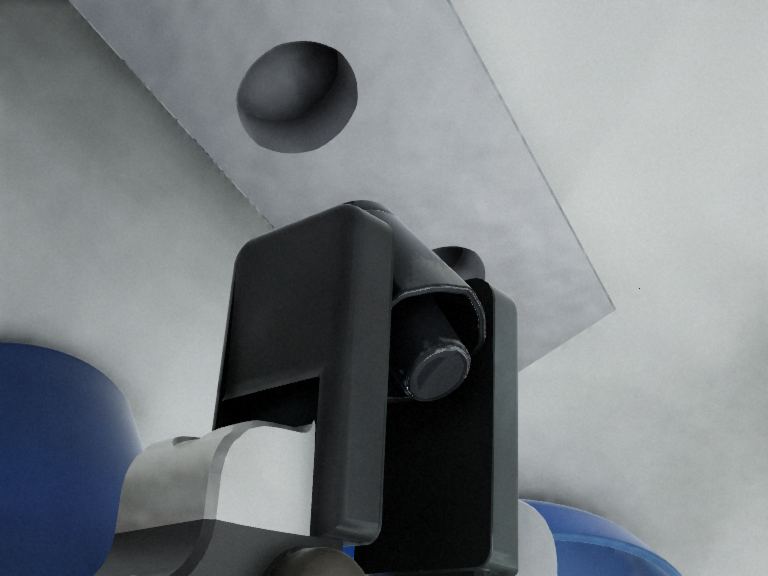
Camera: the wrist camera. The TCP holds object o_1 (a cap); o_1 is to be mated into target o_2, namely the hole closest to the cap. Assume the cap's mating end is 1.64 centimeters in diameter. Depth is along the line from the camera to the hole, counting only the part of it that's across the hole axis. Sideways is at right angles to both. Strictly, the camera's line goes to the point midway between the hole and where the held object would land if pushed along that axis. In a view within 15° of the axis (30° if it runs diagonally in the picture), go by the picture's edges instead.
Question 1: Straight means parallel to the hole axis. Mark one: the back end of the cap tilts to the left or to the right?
right
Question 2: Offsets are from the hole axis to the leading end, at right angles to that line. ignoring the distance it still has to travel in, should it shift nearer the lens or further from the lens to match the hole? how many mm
nearer the lens, 13 mm
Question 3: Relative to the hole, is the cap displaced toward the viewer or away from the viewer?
Away from the viewer
